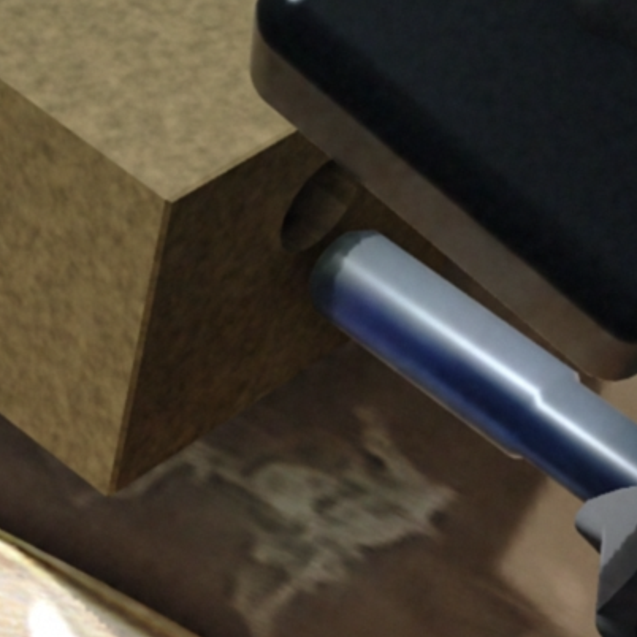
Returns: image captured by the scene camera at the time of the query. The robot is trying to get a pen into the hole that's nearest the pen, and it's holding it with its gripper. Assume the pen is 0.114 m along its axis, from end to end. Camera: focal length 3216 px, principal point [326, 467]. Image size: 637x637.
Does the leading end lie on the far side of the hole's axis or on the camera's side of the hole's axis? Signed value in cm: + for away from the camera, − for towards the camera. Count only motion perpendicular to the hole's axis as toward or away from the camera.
0.8

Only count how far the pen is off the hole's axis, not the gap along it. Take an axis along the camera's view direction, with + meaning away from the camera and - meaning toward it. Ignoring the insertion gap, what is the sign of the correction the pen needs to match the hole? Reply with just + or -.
-

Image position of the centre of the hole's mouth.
[321, 203]

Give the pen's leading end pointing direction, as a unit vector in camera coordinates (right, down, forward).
[-0.73, -0.56, 0.39]

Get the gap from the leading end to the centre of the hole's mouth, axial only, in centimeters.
0.3

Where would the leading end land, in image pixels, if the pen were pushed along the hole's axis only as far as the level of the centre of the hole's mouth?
[319, 251]

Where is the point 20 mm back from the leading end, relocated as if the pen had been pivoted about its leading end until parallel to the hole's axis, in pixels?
[455, 349]
